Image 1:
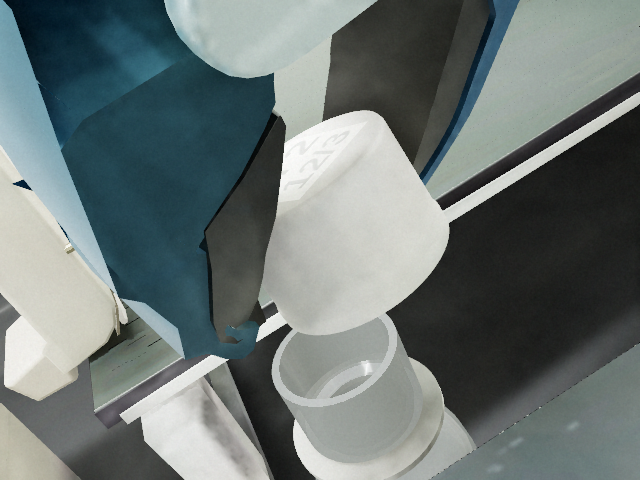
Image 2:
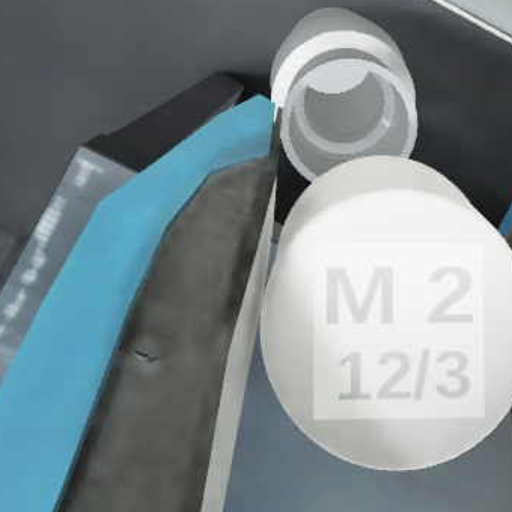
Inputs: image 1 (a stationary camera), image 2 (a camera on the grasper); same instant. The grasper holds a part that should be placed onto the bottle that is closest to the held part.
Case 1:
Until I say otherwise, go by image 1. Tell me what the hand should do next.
Swing the part's back end 9° right and 7° toward the camera, pivoting on its leading end. Shift the part 15.3 mm left and 12.0 mm away from the camera. Then push it straight on.

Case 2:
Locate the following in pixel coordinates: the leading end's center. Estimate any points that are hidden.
(362, 264)

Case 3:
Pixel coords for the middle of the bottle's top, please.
(332, 351)

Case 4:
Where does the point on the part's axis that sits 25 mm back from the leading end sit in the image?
(300, 174)

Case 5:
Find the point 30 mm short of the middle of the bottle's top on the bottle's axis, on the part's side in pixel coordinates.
(288, 266)

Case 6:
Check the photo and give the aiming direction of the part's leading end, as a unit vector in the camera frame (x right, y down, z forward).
[0.52, 0.74, 0.42]

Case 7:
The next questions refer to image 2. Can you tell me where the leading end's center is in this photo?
(382, 260)

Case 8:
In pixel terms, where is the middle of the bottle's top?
(349, 126)

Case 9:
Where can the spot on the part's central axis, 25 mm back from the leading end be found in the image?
(397, 323)

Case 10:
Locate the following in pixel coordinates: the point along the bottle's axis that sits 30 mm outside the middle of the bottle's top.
(359, 169)

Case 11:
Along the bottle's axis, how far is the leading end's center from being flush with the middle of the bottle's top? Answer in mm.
30.2 mm

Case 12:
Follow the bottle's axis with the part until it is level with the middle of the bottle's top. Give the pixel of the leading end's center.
(367, 196)

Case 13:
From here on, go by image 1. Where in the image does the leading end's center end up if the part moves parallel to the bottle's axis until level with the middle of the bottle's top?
(401, 354)

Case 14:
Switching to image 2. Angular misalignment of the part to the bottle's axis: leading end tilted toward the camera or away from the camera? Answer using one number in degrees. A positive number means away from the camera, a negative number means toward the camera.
12
